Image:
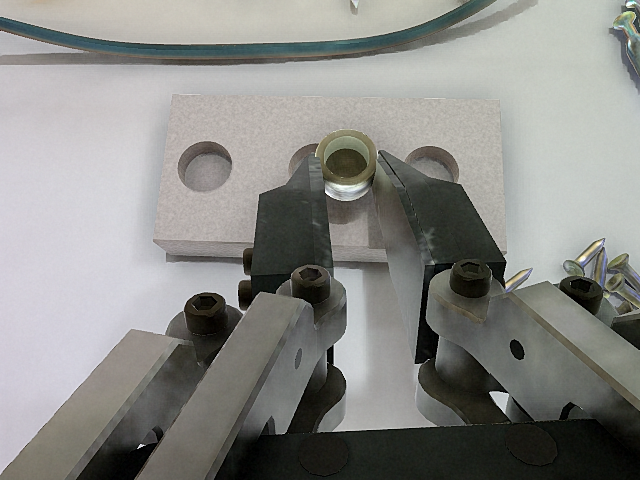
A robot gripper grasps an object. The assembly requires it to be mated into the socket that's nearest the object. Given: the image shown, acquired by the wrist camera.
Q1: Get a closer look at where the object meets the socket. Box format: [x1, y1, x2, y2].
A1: [260, 60, 470, 270]
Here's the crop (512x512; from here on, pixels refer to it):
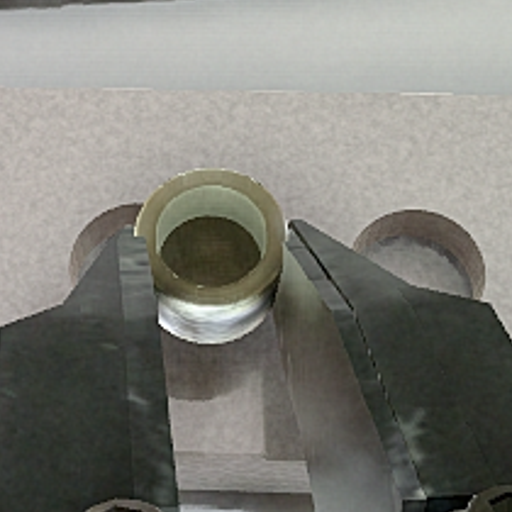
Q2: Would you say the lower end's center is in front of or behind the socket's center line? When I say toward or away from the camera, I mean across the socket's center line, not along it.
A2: In front
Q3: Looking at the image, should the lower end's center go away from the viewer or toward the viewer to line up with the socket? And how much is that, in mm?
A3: Away, 6.8 mm
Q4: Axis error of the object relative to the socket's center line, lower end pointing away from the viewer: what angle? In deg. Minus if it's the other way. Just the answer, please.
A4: -1.1
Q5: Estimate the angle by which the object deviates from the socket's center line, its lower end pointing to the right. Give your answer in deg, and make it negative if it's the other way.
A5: -1.3
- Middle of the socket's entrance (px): [137, 265]
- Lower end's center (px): [209, 284]
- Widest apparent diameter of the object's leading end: 137 px
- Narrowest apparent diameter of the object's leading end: 126 px
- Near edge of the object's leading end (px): [214, 348]
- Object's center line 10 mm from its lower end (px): [211, 243]
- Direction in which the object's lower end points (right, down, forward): [0.03, 0.29, 0.96]
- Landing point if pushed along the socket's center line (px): [209, 316]
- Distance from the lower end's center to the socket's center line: 10.2 mm
